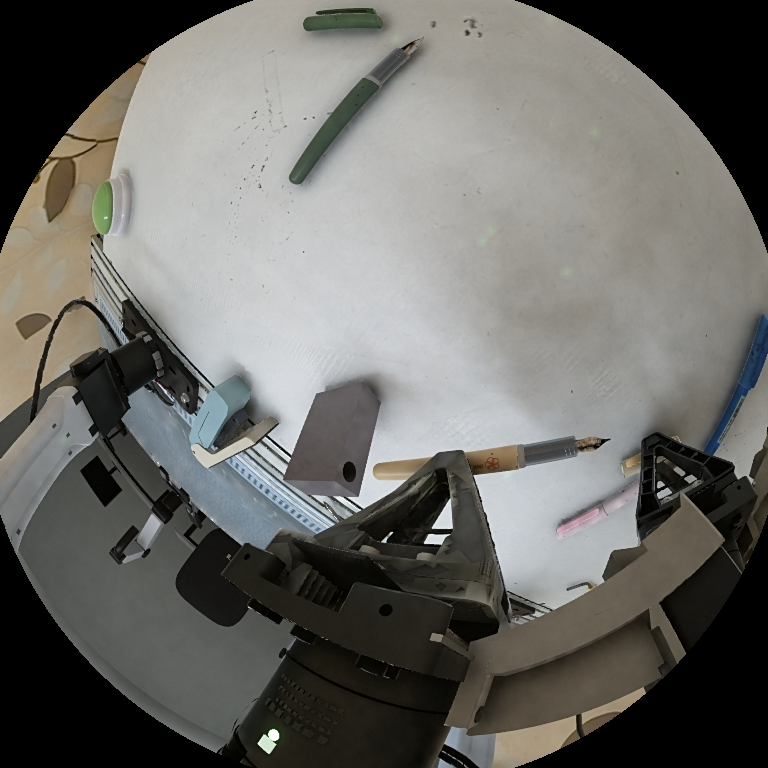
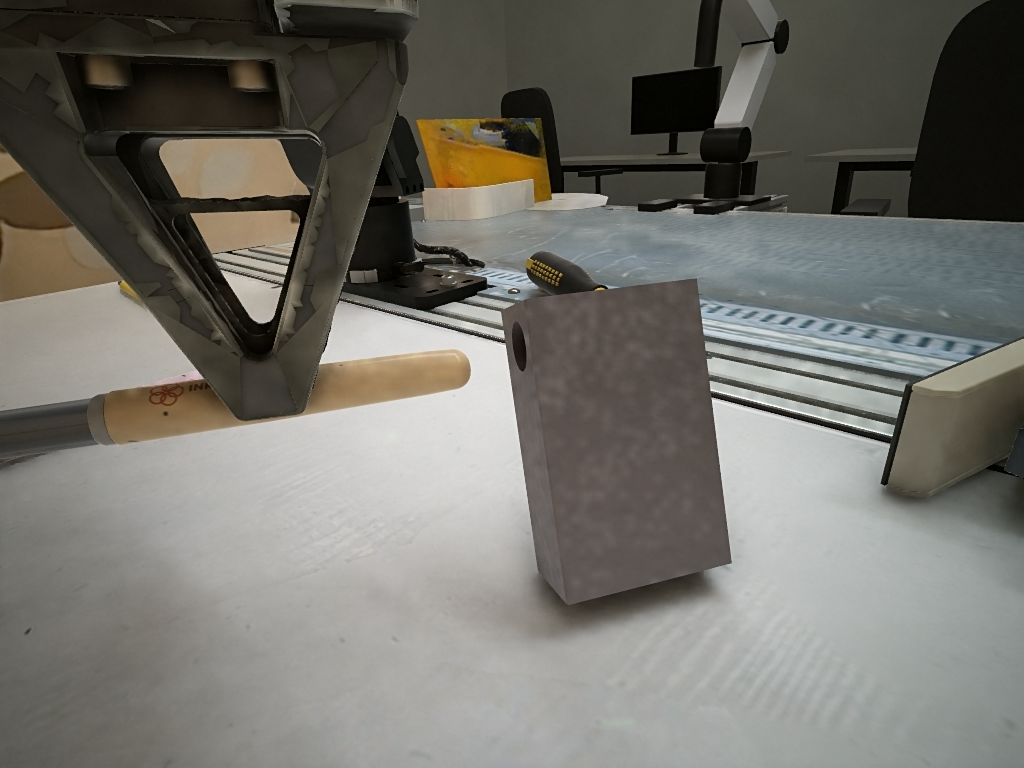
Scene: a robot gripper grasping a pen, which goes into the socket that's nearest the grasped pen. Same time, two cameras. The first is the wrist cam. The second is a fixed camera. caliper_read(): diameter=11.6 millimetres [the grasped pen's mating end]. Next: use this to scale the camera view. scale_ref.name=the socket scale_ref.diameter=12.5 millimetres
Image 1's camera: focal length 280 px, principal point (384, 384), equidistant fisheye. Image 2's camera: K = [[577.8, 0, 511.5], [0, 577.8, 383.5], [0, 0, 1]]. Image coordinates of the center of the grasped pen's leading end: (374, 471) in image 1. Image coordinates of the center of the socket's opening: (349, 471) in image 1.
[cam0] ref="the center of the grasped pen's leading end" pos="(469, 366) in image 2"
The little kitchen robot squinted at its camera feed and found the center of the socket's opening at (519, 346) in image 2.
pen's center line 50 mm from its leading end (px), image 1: (457, 464)
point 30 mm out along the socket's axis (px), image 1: (394, 469)
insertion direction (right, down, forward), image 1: [-0.85, 0.21, 0.48]
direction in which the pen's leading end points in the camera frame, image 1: [-0.85, 0.21, 0.48]
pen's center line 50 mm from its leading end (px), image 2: (262, 397)
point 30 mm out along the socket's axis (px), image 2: (396, 363)
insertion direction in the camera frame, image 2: [0.96, -0.15, 0.23]
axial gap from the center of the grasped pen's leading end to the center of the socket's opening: 1.2 cm
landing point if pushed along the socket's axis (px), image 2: (513, 360)
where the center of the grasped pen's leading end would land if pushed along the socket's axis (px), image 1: (358, 472)
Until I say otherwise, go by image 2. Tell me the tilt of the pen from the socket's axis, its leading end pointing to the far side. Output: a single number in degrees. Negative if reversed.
+0.5
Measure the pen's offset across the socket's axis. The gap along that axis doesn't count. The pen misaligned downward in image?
Yes
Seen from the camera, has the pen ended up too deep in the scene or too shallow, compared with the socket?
Too deep
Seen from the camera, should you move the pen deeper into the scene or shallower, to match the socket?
Shallower
